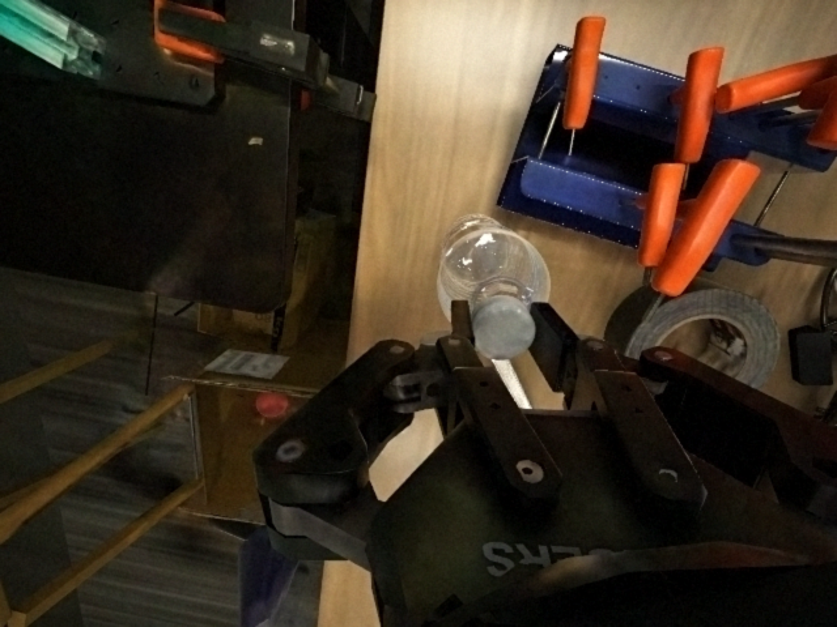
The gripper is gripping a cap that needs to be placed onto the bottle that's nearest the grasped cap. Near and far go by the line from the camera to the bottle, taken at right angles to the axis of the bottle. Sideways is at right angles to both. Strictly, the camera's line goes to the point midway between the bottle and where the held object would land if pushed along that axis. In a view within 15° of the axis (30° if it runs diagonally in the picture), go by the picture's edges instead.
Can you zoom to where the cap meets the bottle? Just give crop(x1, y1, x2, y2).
crop(410, 250, 550, 390)
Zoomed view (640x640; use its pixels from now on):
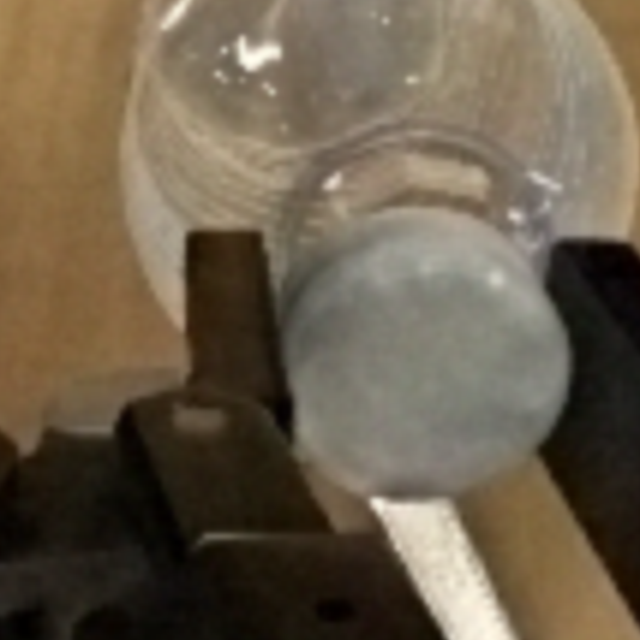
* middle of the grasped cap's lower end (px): (403, 331)
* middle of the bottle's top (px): (425, 274)
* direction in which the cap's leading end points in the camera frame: [0.02, -0.50, 0.87]
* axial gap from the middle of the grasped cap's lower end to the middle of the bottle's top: 12 mm
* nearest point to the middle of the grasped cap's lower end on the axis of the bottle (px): (441, 315)
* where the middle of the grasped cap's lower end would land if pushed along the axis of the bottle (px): (389, 289)

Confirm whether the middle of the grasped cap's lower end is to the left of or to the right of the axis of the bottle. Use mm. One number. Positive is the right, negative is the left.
-4

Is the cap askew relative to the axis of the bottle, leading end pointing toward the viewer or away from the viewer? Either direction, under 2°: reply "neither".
toward

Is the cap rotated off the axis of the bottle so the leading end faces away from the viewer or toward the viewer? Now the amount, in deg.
11° toward
